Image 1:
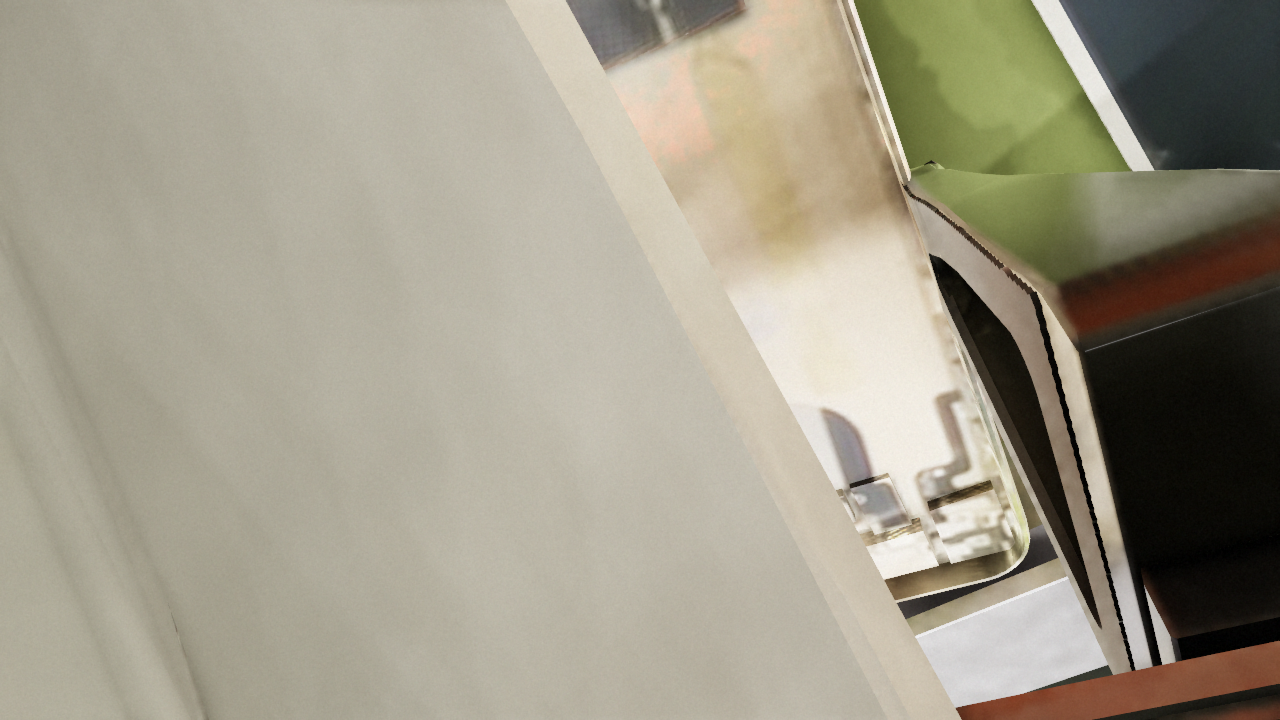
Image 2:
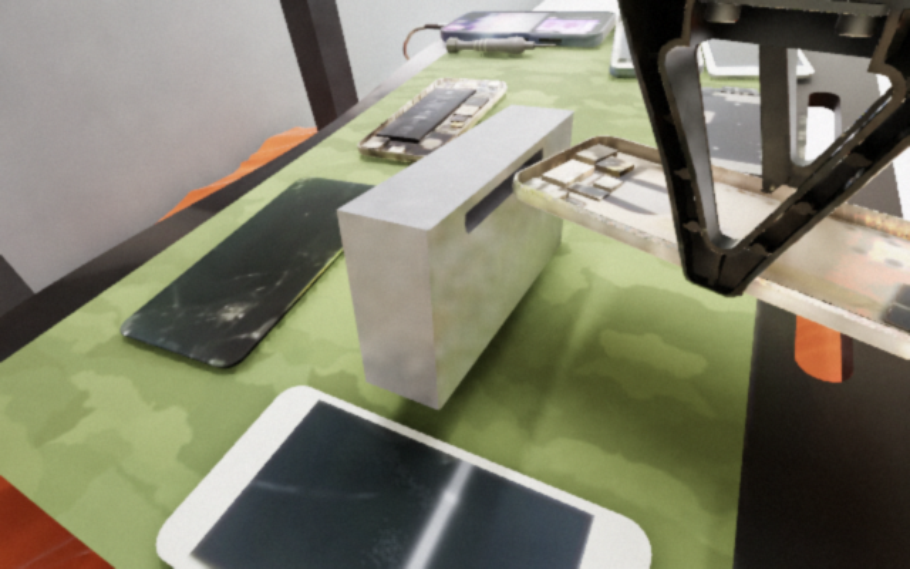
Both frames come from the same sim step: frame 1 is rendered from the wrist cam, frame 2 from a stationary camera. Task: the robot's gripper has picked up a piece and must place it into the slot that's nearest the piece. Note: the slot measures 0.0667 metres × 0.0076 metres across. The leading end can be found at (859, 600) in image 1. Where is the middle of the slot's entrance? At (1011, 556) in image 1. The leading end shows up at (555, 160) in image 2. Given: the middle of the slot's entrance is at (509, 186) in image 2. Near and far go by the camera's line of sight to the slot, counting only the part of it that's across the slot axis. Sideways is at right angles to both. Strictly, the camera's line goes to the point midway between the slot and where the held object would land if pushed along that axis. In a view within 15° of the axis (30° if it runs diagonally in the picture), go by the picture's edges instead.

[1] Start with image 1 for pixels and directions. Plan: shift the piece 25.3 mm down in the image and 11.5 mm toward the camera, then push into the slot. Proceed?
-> Not yet. That move goes the wrong way. Tilt the piece's back end 15° down in the image and 3° away from the camera, pivoting on its leading end. Shift the piece 25.3 mm up in the image and 11.5 mm toward the camera. Then guide it straight in.
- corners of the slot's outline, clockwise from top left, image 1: (850, 606), (1192, 460), (1214, 494), (856, 639)
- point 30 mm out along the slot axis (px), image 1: (927, 467)
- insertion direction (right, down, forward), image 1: [0.66, 0.59, 0.46]
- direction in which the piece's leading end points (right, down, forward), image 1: [0.44, 0.75, 0.50]
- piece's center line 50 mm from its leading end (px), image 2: (684, 204)
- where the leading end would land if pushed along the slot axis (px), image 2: (537, 157)
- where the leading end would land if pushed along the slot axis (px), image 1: (878, 617)

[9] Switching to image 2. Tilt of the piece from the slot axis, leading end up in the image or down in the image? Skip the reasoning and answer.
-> up
